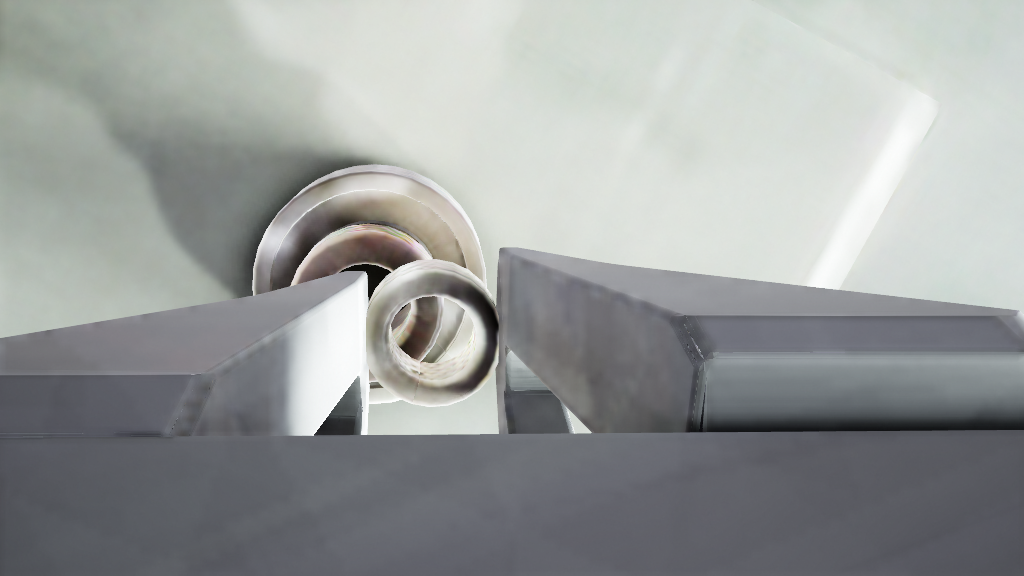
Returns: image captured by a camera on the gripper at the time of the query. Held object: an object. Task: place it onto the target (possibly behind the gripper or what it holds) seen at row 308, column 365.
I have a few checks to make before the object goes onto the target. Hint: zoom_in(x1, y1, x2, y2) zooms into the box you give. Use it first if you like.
zoom_in(240, 96, 720, 576)
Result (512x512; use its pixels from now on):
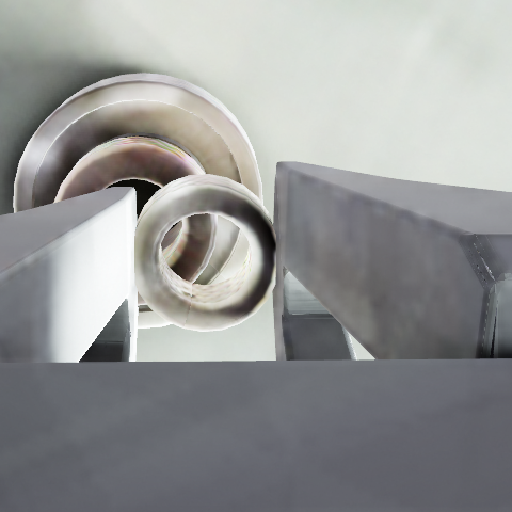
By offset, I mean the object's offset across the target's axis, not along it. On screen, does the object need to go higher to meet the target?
Yes
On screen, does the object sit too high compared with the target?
No
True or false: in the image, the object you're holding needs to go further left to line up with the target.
True
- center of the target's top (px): [134, 227]
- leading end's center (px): [205, 242]
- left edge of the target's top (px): [49, 228]
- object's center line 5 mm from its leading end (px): [205, 252]
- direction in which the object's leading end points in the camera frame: [-0.08, -0.19, 0.98]
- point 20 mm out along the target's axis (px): [121, 270]
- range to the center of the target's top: 13.2 cm
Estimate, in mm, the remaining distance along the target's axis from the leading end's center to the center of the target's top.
Hard to tell when looking along the axis: probably 0 to 12 mm. A side view would help.
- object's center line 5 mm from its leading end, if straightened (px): [204, 252]
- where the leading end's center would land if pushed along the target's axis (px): [205, 238]
